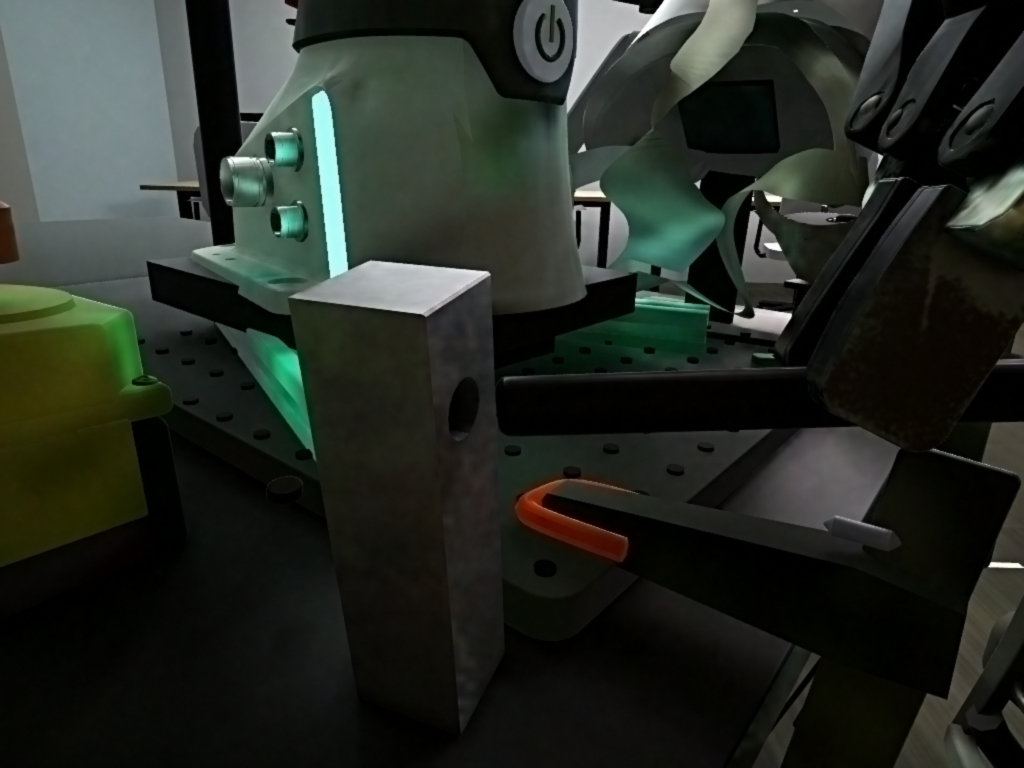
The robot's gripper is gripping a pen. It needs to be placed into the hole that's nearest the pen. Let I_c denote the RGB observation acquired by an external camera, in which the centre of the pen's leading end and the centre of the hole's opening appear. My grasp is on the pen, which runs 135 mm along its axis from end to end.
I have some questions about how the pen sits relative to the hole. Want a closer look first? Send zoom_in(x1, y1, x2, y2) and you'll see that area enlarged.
zoom_in(430, 270, 720, 560)
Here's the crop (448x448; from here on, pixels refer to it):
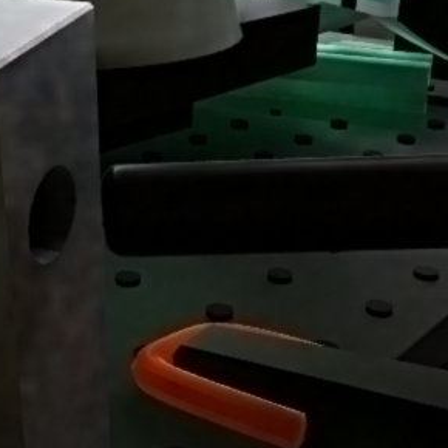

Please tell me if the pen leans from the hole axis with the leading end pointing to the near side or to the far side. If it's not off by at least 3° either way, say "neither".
Near side

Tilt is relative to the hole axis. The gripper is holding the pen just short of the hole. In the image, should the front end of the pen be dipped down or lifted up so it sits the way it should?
up

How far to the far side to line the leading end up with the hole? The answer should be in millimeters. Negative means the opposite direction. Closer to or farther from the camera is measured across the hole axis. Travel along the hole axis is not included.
-2.2

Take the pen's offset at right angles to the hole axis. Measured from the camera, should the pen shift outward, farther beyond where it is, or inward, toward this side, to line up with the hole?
Inward

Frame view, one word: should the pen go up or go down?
down

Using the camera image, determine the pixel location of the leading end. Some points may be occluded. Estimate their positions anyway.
[102, 211]

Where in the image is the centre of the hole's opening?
[52, 214]

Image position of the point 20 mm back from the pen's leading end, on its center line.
[279, 205]

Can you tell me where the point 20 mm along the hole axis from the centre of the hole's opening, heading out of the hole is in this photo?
[220, 244]

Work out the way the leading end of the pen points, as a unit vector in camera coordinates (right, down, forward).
[-1.00, 0.04, 0.05]

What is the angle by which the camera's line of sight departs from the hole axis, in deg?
65°

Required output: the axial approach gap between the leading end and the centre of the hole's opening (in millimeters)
5.1 mm

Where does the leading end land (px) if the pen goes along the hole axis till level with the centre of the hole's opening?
[62, 204]

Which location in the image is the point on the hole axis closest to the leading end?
[93, 221]

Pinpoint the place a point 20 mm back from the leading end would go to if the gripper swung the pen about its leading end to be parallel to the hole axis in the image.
[273, 241]
